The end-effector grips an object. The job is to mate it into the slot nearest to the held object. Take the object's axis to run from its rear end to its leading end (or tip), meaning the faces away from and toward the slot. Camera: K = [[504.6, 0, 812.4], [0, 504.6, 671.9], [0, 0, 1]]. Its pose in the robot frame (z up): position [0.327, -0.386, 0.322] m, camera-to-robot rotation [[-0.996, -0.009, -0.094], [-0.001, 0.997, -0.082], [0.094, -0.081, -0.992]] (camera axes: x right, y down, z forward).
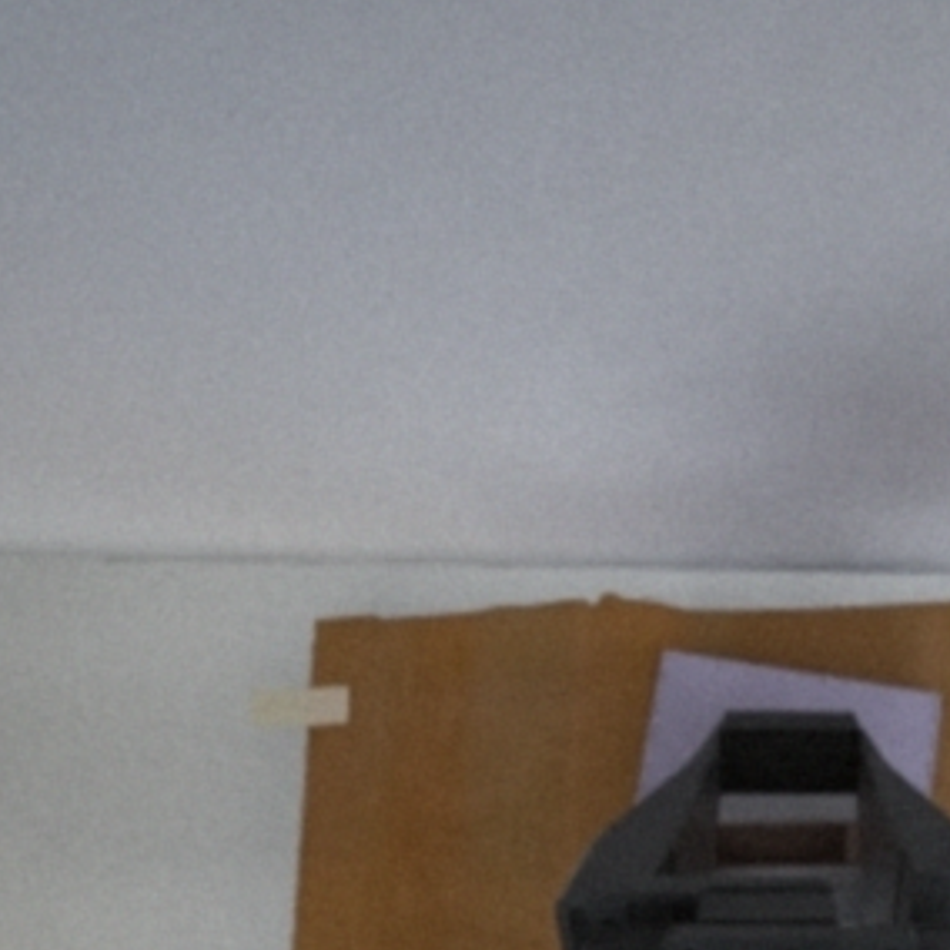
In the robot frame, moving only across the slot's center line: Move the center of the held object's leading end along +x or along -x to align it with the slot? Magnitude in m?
0.0021 m +x

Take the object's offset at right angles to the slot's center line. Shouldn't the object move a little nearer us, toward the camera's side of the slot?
Yes

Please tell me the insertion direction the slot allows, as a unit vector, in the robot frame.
[0.00, 0.91, -0.41]

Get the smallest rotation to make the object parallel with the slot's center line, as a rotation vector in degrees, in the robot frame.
[-2, 0, 0]

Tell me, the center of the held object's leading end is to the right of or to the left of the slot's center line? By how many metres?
0.0019 m right

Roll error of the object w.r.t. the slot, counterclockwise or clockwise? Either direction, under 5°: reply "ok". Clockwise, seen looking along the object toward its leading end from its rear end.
ok

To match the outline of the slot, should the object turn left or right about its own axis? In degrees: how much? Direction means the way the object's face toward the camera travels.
2° right

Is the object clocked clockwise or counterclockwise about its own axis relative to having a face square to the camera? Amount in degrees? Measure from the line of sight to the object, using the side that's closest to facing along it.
1° counterclockwise

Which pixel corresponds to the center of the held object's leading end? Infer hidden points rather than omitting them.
(789, 782)

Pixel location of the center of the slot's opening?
(782, 842)

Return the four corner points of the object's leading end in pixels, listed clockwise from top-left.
(724, 769), (852, 770), (859, 797), (718, 796)

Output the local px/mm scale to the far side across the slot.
1.7

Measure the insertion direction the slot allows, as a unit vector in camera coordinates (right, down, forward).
[-0.04, 0.94, 0.34]

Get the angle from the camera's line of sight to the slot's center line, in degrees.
52

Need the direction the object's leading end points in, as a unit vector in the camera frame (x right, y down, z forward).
[-0.03, 0.95, 0.30]

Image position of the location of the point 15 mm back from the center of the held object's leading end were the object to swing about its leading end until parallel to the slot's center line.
(790, 747)

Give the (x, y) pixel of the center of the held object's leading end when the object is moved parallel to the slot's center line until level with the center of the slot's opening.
(787, 833)
